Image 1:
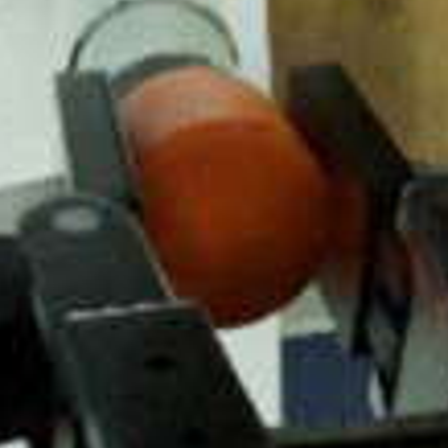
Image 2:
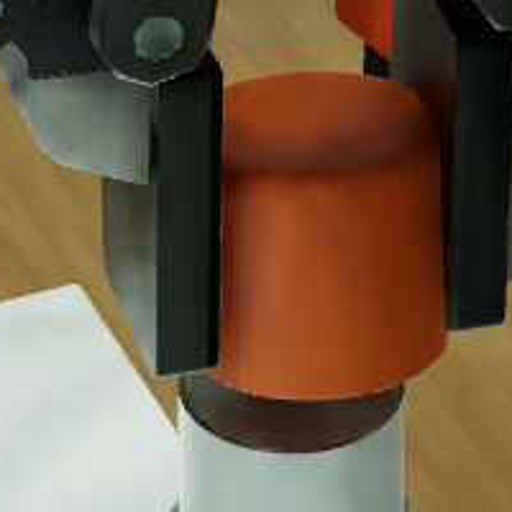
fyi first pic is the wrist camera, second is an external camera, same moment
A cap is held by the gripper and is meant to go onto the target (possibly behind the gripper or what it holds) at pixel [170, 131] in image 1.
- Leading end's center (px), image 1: [192, 164]
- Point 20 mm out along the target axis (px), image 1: [189, 201]
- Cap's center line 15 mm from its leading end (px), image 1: [211, 201]
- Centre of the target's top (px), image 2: [291, 384]
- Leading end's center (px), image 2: [317, 340]
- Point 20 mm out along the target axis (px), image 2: [291, 230]
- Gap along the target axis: 7 mm
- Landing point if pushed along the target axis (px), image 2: [317, 391]
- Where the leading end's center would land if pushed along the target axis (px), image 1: [185, 142]
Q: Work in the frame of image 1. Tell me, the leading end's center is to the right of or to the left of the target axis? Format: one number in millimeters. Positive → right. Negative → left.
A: +2
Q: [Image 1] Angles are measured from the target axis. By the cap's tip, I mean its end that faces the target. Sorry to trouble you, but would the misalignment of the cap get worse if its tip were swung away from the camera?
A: Yes
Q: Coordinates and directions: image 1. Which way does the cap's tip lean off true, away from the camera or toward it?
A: Away
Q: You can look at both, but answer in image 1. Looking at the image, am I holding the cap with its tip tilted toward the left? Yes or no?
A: Yes
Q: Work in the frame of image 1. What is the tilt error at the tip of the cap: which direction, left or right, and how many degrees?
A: Left, 3°
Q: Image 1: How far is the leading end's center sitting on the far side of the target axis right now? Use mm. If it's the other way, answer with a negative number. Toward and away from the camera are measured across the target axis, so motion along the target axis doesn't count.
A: +2
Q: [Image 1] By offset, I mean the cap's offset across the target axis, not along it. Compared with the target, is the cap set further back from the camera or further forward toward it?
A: Further back
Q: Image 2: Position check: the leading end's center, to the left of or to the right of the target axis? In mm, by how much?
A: 3 mm right
